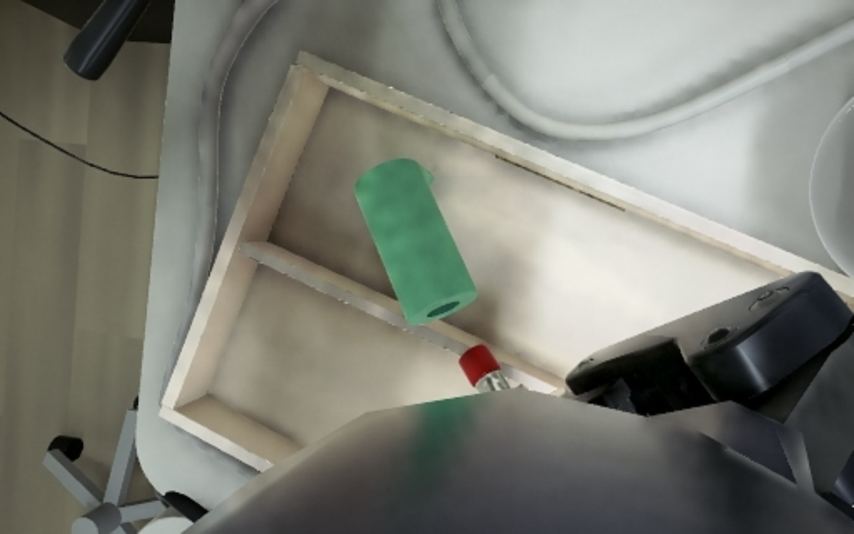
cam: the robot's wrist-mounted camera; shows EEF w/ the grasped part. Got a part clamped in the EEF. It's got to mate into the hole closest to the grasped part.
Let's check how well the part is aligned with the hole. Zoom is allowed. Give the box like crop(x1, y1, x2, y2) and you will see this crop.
crop(370, 280, 540, 450)
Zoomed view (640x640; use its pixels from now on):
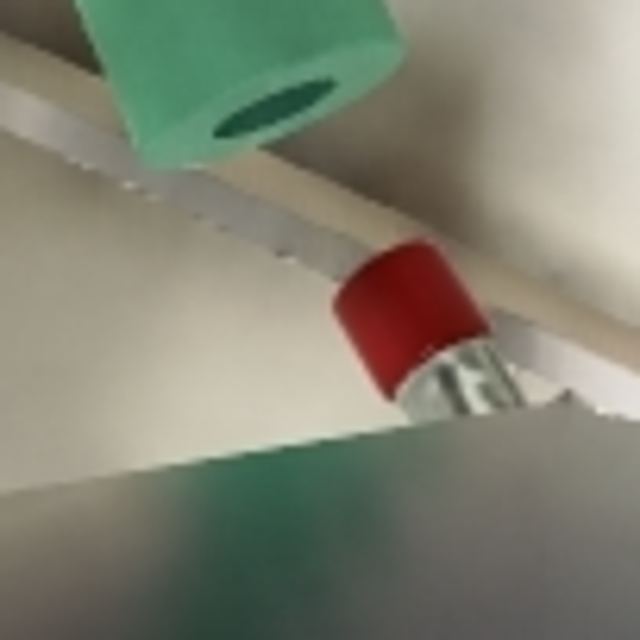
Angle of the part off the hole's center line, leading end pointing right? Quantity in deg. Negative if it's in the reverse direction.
-8
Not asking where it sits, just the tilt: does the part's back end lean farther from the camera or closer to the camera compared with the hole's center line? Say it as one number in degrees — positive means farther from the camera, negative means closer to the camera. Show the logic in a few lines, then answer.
If it were straight, the part would be seen about 83° from end-on
It's seen about 69° from end-on
Its back end leans 83 - 69 = 14° closer to the camera, so its leading end points farther from the camera
So: -14
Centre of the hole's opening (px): x=275, y=108
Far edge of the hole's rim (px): x=281, y=121
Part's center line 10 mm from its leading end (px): x=433, y=356
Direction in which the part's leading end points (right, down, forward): [-0.47, -0.72, 0.52]
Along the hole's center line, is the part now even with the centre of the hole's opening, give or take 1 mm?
No
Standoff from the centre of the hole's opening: 17.6 mm
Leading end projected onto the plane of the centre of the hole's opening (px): x=302, y=97
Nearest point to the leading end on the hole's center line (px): x=350, y=279
